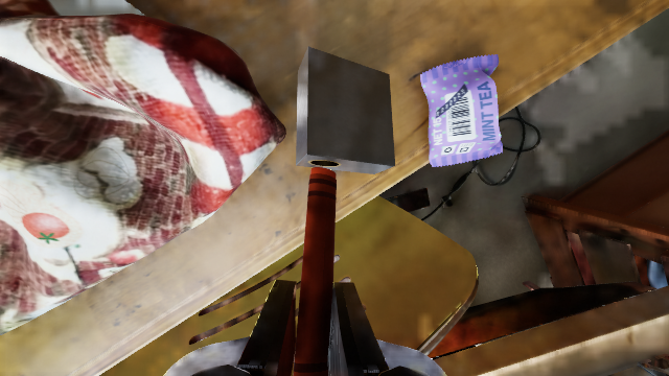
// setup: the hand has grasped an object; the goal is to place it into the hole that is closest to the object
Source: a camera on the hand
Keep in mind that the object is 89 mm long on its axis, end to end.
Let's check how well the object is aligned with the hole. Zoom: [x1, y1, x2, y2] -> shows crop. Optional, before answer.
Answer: [230, 110, 400, 280]
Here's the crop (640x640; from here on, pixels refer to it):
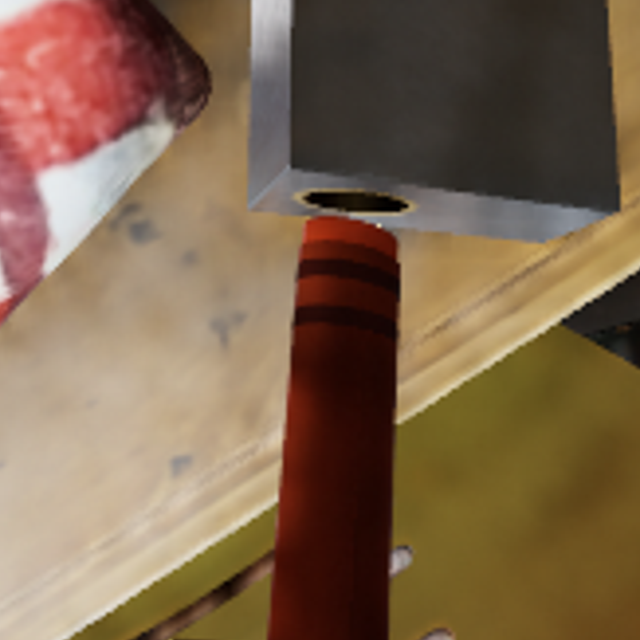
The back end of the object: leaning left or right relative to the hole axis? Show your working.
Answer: Leading end at (352, 230)
30 mm back along its center line: (336, 506)
If it were straight, that would be at (353, 508)
The difference has a component of 15.5 px left
At about 9.92 px/mm, that's 15.5 / 9.92 = 1.6 mm
Its back end leans asin(1.6 / 30) = 3° that way, so its leading end points right
=> Left
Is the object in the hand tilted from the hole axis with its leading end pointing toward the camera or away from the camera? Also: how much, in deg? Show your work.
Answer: If it were straight, the object would be seen about 75° from end-on
It's seen about 64° from end-on
Its back end leans 75 - 64 = 11° toward the camera, so its leading end points away from the camera
=> Away, 11°
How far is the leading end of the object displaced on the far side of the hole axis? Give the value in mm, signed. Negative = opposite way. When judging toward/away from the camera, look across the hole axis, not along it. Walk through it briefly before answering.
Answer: Leading end at (352, 230), hole at (356, 202)
Gap along the axis ≈ 4.2 mm
Pushed straight in, it lands at (352, 194)
Its miss has a component of 8.1 px toward the camera
Scale that way ≈ 2.64 px/mm
Offset = 8.1 / 2.64 = 3.1 mm
=> -3.1
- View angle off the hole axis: 73°
